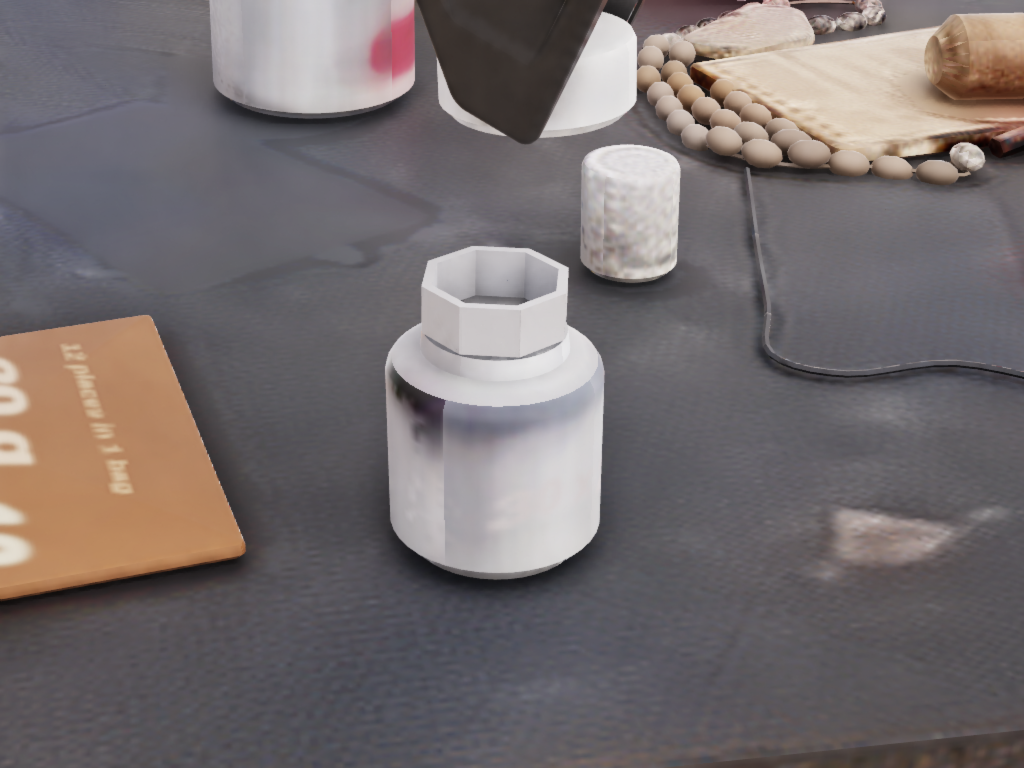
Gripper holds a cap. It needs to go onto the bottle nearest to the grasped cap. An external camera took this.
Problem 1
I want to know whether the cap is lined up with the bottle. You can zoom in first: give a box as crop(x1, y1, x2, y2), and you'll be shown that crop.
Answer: crop(310, 30, 660, 380)
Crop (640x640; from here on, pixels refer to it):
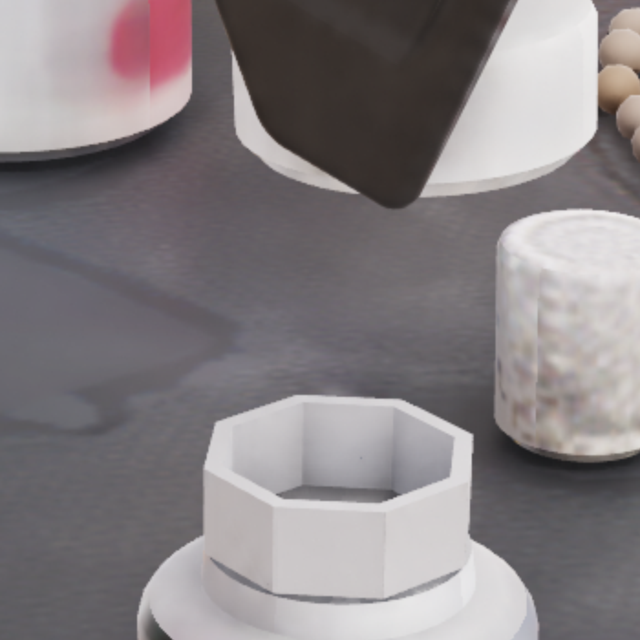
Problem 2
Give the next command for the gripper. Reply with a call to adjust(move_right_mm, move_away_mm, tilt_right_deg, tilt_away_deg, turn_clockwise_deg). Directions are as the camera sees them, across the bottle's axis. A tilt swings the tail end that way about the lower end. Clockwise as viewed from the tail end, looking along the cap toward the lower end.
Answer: adjust(-5.3, -3.2, 2, -1, 0)
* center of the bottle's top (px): [340, 451]
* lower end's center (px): [416, 142]
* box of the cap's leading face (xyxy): [237, 86, 595, 204]
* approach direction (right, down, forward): [-0.02, 0.88, 0.48]
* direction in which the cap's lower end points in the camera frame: [0.02, 0.88, 0.47]
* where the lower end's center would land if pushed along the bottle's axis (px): [407, 435]
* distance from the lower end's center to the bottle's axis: 6.2 mm
